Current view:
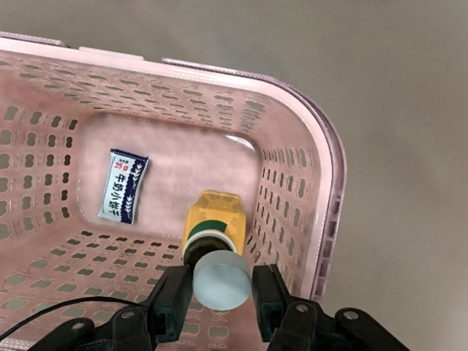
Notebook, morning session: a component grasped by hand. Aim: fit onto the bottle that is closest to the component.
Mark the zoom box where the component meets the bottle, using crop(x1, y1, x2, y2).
crop(150, 210, 290, 350)
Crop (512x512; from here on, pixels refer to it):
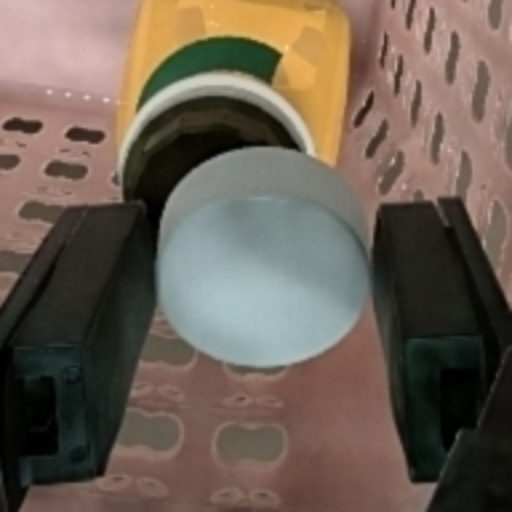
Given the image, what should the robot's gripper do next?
Tilt the component's tail end 3° left and 13° closer to the camera, pivoting on its leading end. Shift the component 11 mm left and 1 mm closer to the camera. Then guide it straight on.
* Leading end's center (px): (264, 234)
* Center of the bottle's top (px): (211, 205)
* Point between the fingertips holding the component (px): (266, 246)
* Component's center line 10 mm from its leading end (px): (263, 274)
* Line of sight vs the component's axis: 41°
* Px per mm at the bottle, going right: 5.2
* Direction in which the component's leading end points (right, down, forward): [-0.02, -0.31, 0.95]
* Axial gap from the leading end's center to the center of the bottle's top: 6 mm
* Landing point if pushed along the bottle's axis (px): (266, 218)
